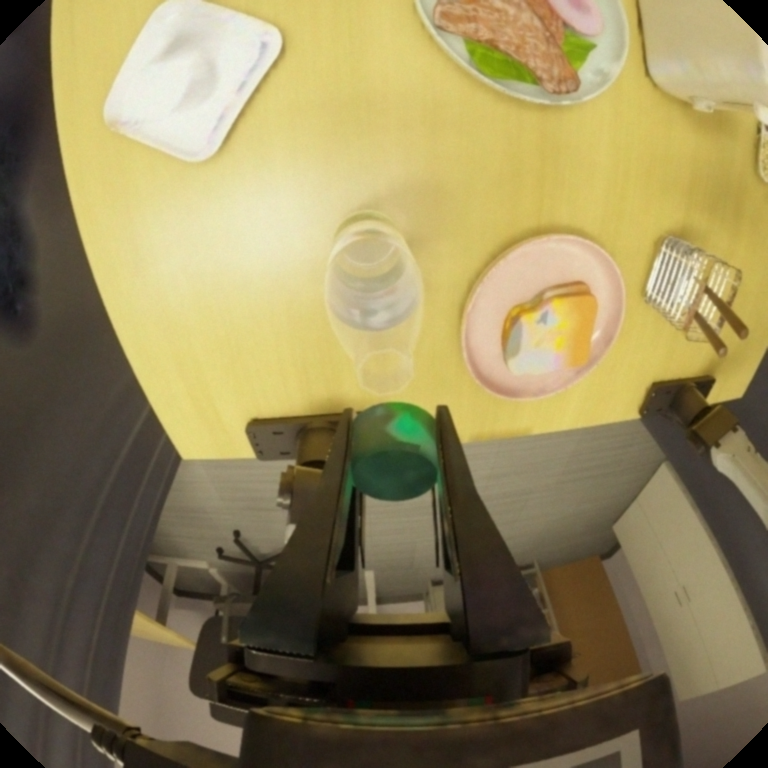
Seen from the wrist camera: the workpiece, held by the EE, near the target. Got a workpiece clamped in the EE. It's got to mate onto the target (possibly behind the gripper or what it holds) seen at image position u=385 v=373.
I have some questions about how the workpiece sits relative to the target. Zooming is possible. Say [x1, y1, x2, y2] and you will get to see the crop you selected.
[300, 340, 510, 550]
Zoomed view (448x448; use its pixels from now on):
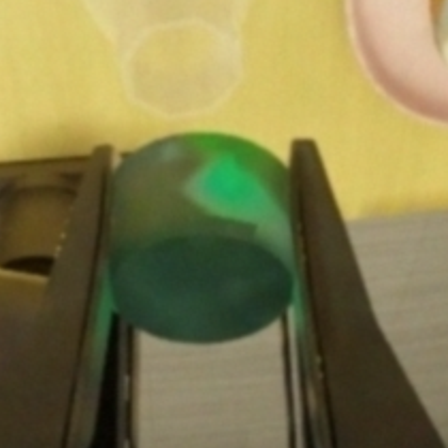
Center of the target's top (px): [181, 71]
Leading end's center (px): [201, 204]
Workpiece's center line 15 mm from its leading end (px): [202, 276]
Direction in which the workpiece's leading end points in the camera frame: [0.01, -0.61, 0.79]
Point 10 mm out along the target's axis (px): [186, 103]
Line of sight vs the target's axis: 36.6°
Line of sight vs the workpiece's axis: 46.1°
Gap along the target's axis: 32.5 mm
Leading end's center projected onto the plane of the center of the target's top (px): [184, 85]
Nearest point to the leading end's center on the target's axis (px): [198, 190]
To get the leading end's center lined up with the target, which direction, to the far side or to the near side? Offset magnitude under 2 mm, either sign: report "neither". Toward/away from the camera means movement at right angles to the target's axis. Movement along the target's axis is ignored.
Near side
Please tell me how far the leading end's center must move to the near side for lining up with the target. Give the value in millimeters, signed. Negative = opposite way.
+3.6
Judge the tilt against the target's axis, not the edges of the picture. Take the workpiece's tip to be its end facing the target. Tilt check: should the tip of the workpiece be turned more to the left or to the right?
left
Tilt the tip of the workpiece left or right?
Left
